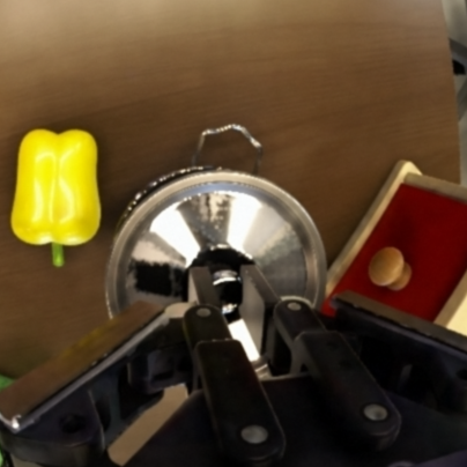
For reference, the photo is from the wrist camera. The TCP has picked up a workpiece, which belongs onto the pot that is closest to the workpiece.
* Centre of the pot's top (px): (203, 259)
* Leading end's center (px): (219, 285)
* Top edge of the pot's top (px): (207, 165)
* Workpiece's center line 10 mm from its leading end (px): (224, 291)
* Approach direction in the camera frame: [-0.15, -0.26, 0.95]
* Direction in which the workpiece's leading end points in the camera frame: [-0.02, -0.07, 1.00]
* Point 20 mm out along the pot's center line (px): (214, 274)
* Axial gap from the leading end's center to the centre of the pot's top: 43.9 mm
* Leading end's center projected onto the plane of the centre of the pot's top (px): (195, 249)
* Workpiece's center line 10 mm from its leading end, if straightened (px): (226, 295)
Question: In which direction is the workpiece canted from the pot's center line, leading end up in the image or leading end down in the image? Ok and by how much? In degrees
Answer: Down, 11 degrees
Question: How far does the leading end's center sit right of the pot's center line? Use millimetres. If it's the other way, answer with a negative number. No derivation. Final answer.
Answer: -4.8
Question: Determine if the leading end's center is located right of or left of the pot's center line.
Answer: Left
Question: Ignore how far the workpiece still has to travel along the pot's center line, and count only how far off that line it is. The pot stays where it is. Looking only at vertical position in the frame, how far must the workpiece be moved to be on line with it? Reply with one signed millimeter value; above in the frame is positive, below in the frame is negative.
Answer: -5.8 mm
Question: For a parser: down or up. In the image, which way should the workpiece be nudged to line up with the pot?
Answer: down
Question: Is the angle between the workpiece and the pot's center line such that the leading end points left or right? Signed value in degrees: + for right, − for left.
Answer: 7
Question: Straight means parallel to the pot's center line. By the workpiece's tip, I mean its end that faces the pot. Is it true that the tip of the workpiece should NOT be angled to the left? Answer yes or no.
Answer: no
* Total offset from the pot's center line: 7.5 mm
